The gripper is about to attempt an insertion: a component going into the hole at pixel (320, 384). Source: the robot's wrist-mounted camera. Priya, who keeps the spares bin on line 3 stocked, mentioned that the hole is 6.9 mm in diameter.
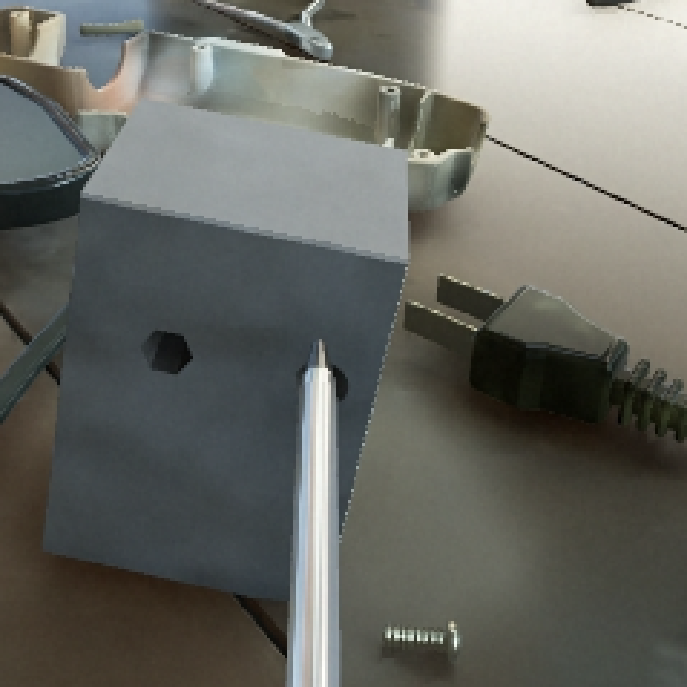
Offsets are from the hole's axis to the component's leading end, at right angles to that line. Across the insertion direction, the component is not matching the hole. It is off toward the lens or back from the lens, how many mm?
Toward the lens, 8 mm.
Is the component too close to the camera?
Yes.
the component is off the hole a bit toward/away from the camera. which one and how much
toward, 8 mm
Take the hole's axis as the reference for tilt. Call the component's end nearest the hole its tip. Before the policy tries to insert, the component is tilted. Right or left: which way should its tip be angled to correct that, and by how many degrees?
Right, 4 degrees
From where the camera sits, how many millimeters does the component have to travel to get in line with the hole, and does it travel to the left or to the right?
1 mm, to the right
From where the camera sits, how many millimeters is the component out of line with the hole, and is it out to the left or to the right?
1 mm, to the left
